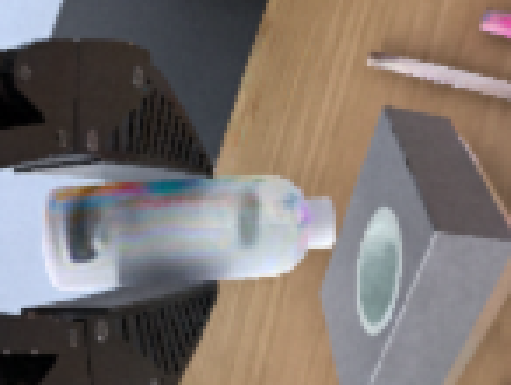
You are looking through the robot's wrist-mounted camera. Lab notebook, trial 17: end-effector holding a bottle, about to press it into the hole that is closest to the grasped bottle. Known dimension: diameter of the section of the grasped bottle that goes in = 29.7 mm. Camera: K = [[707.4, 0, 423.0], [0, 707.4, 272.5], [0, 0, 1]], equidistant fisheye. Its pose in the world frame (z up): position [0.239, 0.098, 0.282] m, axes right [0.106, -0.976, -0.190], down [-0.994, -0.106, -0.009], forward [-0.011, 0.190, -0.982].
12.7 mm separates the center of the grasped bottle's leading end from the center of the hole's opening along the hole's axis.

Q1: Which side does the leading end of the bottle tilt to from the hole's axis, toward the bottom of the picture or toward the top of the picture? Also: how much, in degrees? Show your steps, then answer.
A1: Leading end at (329, 222)
50 mm back along its center line: (168, 231)
If it were straight, that would be at (169, 203)
The difference has a component of 27.6 px toward the bottom of the picture
At about 3.37 px/mm, that's 27.6 / 3.37 = 8.2 mm
Its back end leans asin(8.2 / 50) = 9° that way, so its leading end points toward the top of the picture
=> 9 degrees up

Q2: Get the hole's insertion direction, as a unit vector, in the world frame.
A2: [0.00, -0.82, -0.57]

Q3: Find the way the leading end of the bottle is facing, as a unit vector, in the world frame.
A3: [0.16, -0.84, -0.51]

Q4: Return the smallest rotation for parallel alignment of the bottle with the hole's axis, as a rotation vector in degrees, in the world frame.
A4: [3, 5, -8]
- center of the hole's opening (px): (377, 270)
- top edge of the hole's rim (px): (383, 216)
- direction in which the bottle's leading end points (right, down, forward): [0.94, -0.07, 0.34]
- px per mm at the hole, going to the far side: 1.1
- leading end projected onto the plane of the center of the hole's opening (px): (367, 226)
